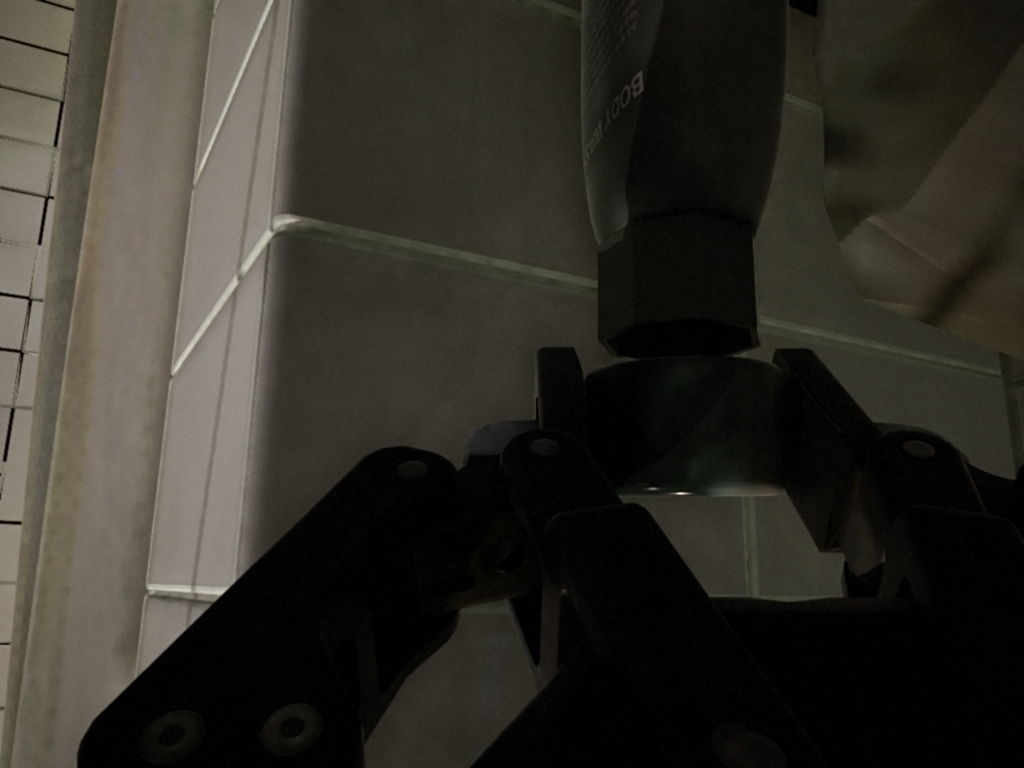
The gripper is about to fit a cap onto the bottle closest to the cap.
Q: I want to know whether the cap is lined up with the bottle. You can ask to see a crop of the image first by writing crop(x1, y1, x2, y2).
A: crop(520, 240, 840, 560)
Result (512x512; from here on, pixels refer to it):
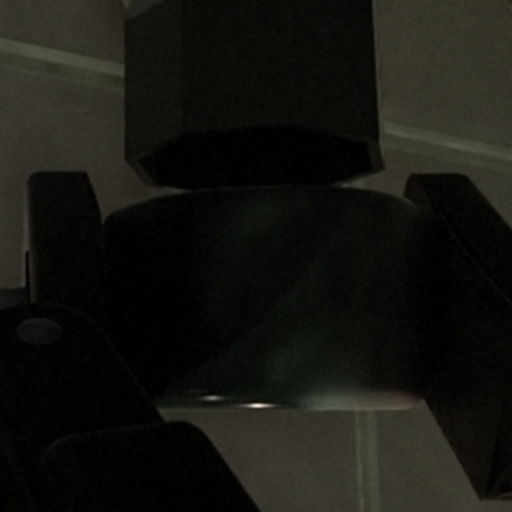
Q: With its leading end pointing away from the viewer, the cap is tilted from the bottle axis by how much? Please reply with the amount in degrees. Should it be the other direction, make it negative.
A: -7
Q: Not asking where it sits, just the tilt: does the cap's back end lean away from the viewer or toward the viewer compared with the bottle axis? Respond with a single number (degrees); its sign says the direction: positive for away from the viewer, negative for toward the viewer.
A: +7
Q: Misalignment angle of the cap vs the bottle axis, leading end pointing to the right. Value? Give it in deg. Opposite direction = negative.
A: 0
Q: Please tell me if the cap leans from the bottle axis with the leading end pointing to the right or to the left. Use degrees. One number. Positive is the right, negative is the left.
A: 0
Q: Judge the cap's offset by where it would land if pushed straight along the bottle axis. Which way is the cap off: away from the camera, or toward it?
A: toward
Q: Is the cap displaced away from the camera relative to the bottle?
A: No
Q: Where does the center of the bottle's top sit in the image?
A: (257, 165)
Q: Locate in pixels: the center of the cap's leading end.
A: (258, 205)
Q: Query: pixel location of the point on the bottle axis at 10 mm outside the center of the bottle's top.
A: (259, 246)
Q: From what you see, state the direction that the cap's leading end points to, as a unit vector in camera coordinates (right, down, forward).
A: [0.00, -0.99, 0.11]
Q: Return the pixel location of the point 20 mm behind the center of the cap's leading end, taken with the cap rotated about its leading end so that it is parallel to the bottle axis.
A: (263, 379)
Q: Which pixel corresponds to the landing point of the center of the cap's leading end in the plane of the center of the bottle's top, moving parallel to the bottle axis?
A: (256, 152)
